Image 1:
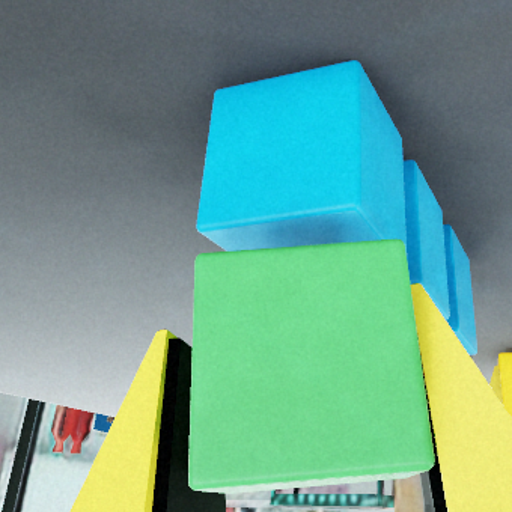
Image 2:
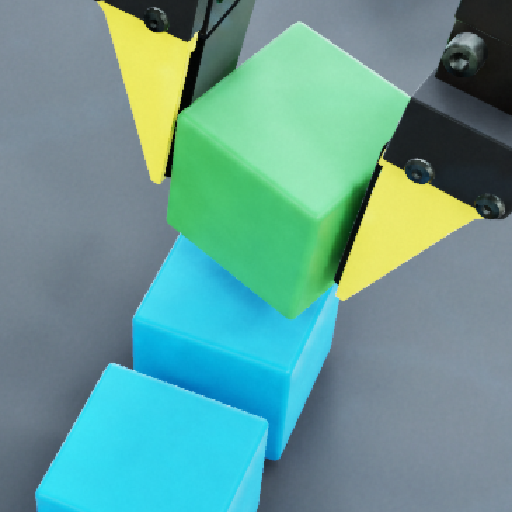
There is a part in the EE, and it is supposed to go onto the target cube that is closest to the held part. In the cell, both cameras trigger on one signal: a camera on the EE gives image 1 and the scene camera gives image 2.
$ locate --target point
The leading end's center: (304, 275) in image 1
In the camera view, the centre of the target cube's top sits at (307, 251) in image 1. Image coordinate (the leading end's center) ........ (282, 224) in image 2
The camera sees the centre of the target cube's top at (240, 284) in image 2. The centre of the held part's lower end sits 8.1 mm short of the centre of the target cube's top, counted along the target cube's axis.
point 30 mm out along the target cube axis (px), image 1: (300, 430)
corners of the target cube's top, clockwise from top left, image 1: (191, 230), (359, 207), (409, 269), (268, 283)
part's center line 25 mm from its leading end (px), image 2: (303, 133)
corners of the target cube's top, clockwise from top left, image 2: (195, 201), (350, 250), (290, 375), (129, 319)
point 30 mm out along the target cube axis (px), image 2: (250, 170)
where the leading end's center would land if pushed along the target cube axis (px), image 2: (279, 253)
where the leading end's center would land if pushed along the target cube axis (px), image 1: (306, 229)
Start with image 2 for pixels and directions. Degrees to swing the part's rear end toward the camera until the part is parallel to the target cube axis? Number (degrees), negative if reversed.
-4
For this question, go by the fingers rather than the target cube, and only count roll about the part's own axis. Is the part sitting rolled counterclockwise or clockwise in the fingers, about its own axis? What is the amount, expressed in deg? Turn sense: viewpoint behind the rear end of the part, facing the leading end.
clockwise, 12°
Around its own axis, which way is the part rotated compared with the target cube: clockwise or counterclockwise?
clockwise
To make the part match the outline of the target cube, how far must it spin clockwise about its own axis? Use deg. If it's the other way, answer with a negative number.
-20
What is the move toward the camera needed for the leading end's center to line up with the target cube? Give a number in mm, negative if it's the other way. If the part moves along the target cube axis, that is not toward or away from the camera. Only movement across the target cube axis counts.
+8.0
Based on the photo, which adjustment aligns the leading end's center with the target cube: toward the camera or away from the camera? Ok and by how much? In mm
toward, 8.0 mm
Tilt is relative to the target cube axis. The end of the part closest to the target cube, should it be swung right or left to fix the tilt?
It should be swung right.
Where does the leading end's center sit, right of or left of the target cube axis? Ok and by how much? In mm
right, 6.4 mm
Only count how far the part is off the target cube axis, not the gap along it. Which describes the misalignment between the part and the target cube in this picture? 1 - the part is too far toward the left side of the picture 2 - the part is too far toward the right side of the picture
2
